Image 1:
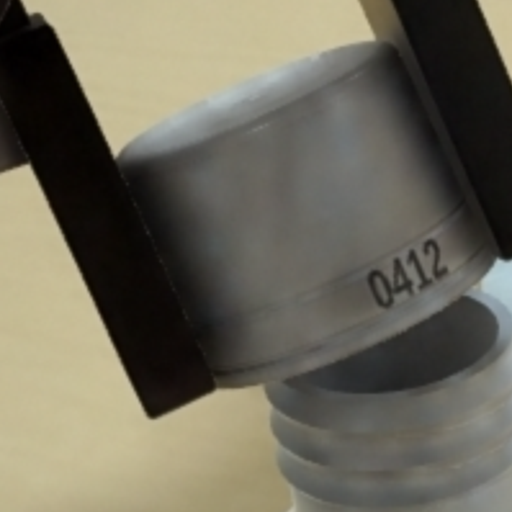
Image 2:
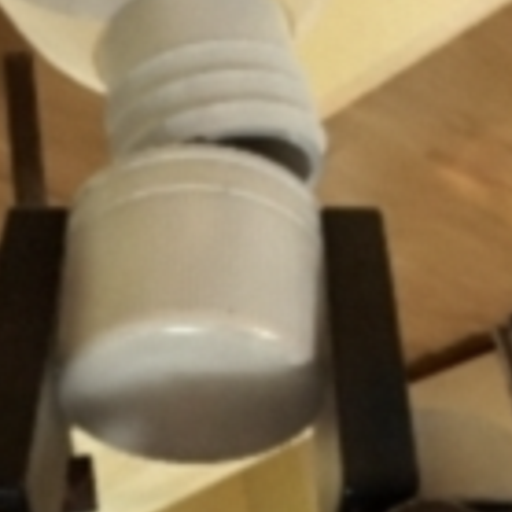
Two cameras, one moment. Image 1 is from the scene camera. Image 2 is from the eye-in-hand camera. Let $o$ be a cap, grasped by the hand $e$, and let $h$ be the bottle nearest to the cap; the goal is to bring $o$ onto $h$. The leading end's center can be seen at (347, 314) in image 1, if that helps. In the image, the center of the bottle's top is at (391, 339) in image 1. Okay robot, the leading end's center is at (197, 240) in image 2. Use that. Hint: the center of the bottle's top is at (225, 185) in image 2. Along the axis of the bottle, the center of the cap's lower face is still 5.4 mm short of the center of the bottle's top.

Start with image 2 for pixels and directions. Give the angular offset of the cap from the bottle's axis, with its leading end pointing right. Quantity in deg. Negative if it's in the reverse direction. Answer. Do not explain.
10

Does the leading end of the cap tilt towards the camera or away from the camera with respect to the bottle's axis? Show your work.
If it were straight, the cap would be seen about 64° from end-on
It's seen about 48° from end-on
Its back end leans 64 - 48 = 16° towards the camera, so its leading end points away from the camera
So: Away

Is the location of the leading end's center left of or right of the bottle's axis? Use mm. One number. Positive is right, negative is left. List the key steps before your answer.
Leading end at (197, 240), bottle at (225, 185)
Gap along the axis ≈ 5.4 mm
Pushed straight on, it lands at (189, 202)
Its miss has a component of 38.9 px left
Scale that way ≈ 8.04 px/mm
Offset = 38.9 / 8.04 = 4.8 mm
So: -4.8

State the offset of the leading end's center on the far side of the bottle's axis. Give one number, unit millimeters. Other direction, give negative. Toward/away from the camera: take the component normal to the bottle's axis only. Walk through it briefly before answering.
Image 2: leading end at (197, 240), bottle at (225, 185)
Image 1: leading end at (347, 314), bottle at (391, 339)
Let g be the gap along the axis, d the offset away from image 2's camera, and s the offset to the right in image 2
s ≈ -4.8 mm
In image 2 it looks 5.9 mm out along the axis: 0.88 g + 0.48 d + 0.01 s = 5.9
In image 1 it looks 3.0 mm out along the axis: 0.88 g - 0.44 d + 0.15 s = 3.0
Solving: g = 5.4 mm, d = 2.4 mm
So: 2.4

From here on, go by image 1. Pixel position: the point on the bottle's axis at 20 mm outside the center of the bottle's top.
(364, 159)

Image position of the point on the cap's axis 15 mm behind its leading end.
(287, 176)

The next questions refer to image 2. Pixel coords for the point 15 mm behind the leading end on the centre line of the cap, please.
(193, 339)

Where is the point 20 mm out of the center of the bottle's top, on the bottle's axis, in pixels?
(259, 335)

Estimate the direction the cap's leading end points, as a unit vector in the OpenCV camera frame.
[0.00, -0.77, 0.64]

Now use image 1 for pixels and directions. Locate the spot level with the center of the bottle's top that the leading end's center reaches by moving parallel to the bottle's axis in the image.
(355, 362)
